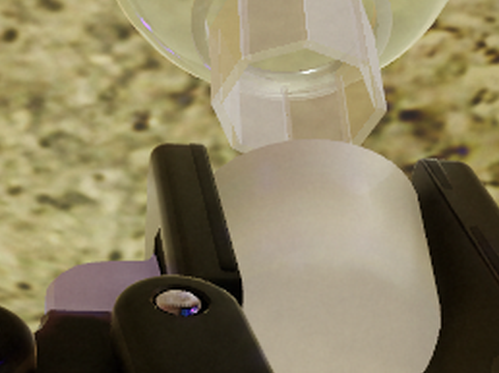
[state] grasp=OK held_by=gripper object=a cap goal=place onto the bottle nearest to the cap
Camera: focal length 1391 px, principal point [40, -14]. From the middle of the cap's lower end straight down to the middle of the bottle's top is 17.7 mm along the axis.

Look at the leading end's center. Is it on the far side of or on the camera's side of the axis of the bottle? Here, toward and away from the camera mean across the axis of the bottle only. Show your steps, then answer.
Leading end at [303, 220], bottle at [299, 107]
Gap along the axis ≈ 17.7 mm
Pushed straight on, it lands at [293, 122]
Its miss has a component of 14.4 px away from the camera
Scale that way ≈ 5.64 px/mm
Offset = 14.4 / 5.64 = 2.6 mm
=> far side

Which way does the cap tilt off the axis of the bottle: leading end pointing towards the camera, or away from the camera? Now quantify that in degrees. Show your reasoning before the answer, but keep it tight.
If it were straight, the cap would be seen about 46° from end-on
It's seen about 48° from end-on
Its back end leans 48 - 46 = 2° away from the camera, so its leading end points towards the camera
=> towards, 2°
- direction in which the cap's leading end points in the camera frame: [0.05, -0.61, 0.79]
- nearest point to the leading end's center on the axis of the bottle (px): [309, 204]
